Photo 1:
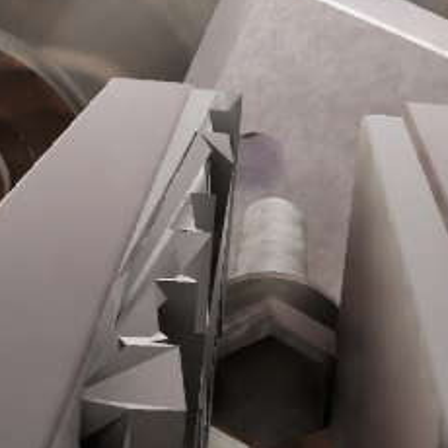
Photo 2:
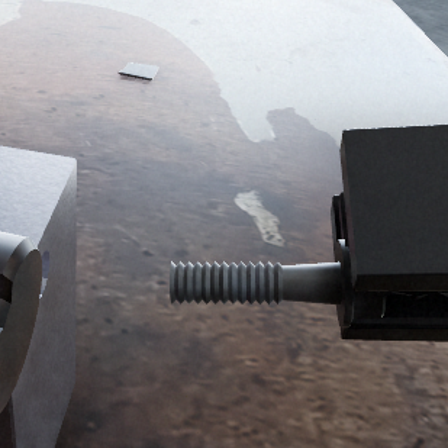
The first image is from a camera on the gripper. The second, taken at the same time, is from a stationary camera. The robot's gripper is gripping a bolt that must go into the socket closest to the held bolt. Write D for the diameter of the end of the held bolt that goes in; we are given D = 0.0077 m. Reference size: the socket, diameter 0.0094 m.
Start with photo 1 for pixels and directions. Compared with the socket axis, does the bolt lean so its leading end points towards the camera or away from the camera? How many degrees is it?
away, 9°
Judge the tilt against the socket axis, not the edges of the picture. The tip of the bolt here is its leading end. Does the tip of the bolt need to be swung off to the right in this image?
No.
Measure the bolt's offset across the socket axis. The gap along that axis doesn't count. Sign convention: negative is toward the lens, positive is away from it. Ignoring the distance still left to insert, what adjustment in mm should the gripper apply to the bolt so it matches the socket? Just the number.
3.0
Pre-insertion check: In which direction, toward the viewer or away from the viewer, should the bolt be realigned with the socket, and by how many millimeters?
Away from the viewer, 3.0 mm
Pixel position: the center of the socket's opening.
(254, 163)
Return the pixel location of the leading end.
(272, 229)
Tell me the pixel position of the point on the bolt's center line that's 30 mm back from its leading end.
(268, 351)
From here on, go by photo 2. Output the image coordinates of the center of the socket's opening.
(42, 275)
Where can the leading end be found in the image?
(172, 282)
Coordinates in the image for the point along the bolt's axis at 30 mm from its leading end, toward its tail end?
(339, 283)
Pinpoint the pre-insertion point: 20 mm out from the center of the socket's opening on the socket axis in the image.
(147, 294)
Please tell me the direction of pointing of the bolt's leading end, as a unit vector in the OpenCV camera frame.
[-0.99, 0.02, 0.15]
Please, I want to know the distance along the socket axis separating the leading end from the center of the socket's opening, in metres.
0.0240 m
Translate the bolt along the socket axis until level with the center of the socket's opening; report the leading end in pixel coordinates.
(46, 259)
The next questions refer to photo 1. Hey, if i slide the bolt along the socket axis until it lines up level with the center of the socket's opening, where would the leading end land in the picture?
(253, 143)
